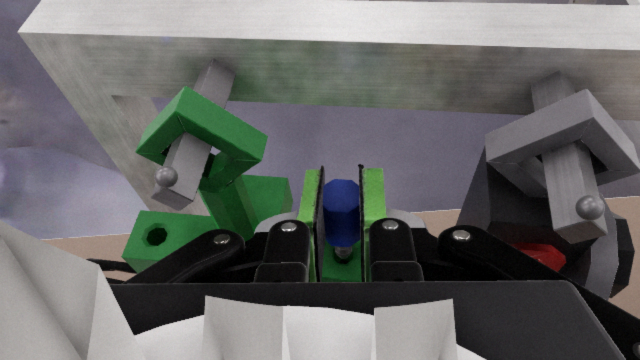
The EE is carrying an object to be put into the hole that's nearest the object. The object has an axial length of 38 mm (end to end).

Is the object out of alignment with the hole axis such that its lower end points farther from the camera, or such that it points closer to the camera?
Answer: Closer
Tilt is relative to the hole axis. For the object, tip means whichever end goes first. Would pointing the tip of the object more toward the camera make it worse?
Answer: Yes
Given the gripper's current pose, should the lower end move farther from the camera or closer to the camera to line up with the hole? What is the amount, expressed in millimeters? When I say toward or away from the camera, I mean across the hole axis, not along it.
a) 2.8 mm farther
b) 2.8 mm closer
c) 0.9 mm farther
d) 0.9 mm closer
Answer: a
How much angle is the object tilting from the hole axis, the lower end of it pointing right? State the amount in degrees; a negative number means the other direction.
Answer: -1.0
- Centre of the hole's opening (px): [342, 252]
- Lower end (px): [343, 255]
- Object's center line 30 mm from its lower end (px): [341, 209]
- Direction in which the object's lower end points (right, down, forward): [0.06, 0.68, 0.73]
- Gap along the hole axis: 3.0 mm
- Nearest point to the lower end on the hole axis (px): [342, 249]
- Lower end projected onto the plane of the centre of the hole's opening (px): [343, 258]
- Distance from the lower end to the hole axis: 2.9 mm
